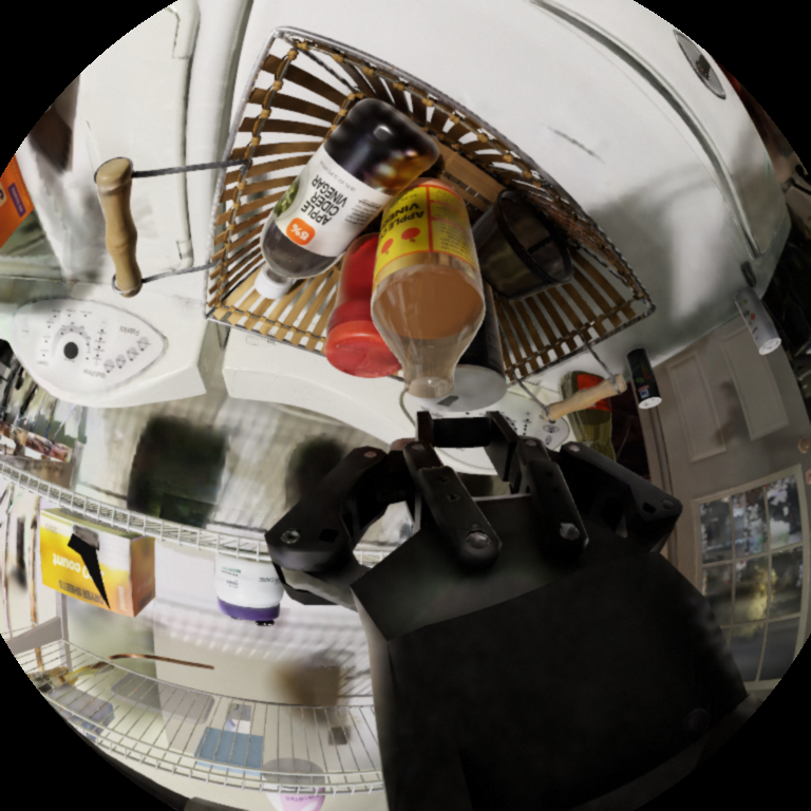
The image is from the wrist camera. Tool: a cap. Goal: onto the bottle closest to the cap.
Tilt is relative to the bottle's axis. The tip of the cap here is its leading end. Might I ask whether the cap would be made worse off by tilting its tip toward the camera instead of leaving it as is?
Yes
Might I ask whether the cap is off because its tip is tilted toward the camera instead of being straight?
Yes
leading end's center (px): (460, 418)
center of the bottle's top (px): (429, 388)
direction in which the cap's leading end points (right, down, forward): [-0.02, -1.00, 0.07]
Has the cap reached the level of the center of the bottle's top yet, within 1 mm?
no
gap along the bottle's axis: 16.3 mm
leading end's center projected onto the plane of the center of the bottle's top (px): (459, 389)
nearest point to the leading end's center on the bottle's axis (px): (428, 417)
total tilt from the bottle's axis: 20°
